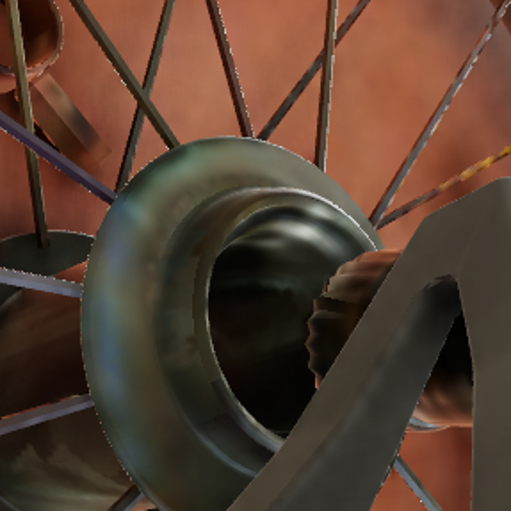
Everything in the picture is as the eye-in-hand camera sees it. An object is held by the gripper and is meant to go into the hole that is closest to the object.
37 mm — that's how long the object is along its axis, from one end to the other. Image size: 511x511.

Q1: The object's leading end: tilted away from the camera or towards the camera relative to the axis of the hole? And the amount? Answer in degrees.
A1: Away, 9°

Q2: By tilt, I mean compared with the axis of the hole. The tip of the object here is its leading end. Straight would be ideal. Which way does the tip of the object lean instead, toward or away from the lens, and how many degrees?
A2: Away from the lens, 9°

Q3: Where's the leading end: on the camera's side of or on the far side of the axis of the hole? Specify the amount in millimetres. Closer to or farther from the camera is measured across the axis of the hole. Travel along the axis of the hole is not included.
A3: Far side, 2 mm

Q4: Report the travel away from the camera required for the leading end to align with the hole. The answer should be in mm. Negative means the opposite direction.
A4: -2

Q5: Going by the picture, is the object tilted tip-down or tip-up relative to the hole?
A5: tip-up

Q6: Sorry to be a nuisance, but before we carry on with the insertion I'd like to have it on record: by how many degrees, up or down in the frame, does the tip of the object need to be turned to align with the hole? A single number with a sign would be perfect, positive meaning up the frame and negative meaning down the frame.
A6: -9°

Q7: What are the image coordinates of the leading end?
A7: [369, 339]

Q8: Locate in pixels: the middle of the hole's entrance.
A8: [310, 319]

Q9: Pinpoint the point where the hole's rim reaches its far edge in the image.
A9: [391, 294]

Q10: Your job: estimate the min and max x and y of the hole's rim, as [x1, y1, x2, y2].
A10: [211, 201, 398, 446]

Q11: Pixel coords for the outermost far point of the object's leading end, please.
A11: [431, 321]

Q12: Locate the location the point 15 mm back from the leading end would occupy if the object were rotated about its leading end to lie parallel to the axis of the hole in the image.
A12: [451, 315]

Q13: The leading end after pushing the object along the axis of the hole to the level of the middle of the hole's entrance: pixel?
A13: [329, 352]
